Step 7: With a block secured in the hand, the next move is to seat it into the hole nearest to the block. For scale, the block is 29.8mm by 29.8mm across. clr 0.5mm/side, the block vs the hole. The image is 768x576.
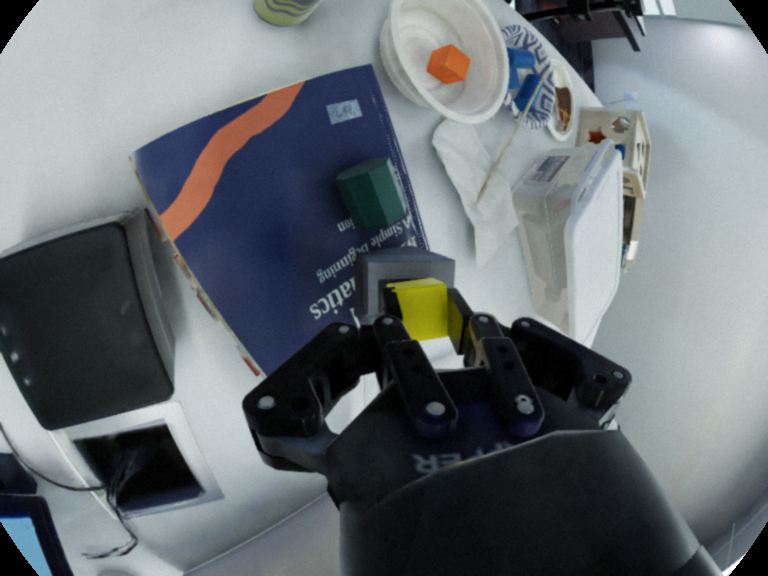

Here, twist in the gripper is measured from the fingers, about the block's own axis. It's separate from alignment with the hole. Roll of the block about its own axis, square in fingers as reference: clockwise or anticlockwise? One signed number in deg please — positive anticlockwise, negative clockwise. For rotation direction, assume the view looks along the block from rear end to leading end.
+7
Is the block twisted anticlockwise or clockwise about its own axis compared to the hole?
anticlockwise
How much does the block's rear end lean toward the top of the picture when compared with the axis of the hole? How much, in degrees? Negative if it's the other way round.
+6
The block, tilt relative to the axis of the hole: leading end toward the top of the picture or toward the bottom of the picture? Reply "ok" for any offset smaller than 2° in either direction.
down
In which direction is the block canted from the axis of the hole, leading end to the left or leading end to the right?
right
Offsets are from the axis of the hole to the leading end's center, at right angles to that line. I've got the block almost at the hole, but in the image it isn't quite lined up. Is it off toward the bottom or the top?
top
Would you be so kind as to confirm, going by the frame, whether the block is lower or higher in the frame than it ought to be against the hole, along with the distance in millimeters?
Higher, 3.2 mm
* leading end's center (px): [412, 304]
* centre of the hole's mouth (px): [400, 300]
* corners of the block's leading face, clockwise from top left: [386, 283], [433, 277], [437, 323], [391, 330]
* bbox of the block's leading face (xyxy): [386, 277, 437, 330]
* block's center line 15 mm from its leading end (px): [417, 308]
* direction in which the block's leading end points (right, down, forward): [-0.08, -0.13, 0.99]
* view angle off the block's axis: 15°
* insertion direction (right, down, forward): [-0.17, -0.23, 0.96]
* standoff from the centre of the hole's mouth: 19.0 mm
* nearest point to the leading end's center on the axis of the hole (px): [406, 309]
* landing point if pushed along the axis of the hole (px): [405, 296]
